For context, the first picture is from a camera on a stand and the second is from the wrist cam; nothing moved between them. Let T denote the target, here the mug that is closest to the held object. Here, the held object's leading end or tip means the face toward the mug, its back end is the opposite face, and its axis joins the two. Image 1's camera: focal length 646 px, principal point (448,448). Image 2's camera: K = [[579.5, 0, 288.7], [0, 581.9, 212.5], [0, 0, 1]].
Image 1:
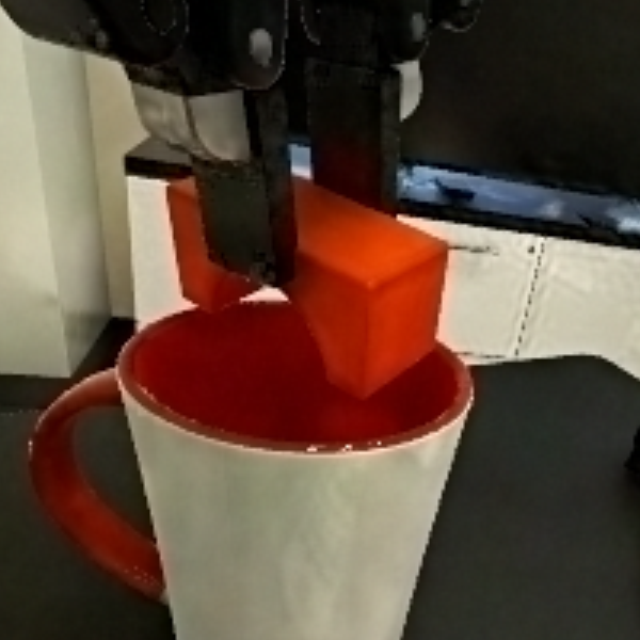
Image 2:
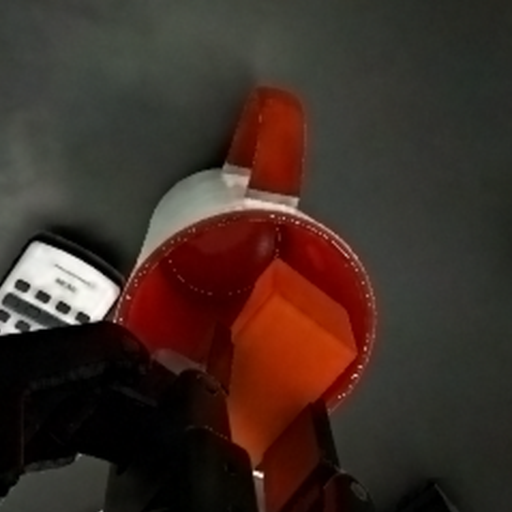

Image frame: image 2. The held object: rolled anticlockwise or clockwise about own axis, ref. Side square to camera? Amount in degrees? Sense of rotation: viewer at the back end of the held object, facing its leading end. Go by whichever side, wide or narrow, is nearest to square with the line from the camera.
Clockwise, 32.2°
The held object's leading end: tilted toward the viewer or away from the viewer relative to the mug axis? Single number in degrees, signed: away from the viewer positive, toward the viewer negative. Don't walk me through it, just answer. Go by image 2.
4.9
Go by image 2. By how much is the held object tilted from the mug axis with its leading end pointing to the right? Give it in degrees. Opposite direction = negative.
10.6
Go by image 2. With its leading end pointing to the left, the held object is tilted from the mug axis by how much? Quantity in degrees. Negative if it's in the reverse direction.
-10.6
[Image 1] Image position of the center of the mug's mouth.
(306,358)
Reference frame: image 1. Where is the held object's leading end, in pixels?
(307,324)
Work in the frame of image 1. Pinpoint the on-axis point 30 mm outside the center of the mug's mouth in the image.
(312,245)
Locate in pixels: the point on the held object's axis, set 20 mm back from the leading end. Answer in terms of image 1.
(307,253)
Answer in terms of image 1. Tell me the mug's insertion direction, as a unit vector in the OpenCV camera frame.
[-0.16, 0.84, 0.51]
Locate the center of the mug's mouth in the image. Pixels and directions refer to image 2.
(250,337)
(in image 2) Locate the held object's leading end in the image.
(253,351)
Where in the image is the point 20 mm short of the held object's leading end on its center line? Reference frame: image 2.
(249,383)
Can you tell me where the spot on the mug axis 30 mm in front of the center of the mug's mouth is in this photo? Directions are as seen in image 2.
(265,386)
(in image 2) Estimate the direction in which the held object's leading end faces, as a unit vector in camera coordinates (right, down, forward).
[-0.01, -0.24, 0.97]
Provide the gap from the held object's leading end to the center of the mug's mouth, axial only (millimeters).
9.6 mm
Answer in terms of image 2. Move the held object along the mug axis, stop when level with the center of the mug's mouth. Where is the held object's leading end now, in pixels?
(249,337)
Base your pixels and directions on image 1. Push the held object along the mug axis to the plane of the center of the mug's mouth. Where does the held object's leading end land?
(306,359)
